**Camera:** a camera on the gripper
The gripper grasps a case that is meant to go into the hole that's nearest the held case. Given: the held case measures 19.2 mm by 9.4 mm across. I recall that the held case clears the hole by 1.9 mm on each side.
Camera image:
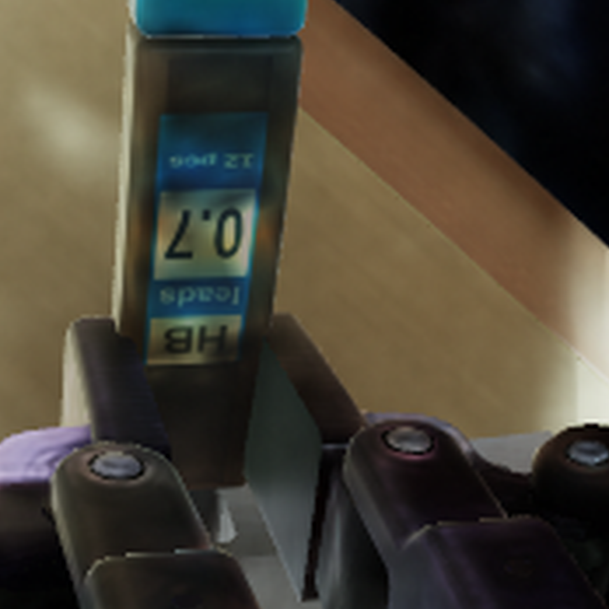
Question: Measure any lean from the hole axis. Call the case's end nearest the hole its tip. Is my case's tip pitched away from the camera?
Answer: Yes.
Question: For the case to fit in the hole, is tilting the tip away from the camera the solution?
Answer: No
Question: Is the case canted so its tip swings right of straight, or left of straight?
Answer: Left
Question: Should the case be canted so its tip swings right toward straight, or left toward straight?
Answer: Right
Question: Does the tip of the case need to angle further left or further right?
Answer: Further right
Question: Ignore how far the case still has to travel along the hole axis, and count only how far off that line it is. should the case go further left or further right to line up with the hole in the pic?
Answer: further left
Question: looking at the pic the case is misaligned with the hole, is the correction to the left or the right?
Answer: to the left
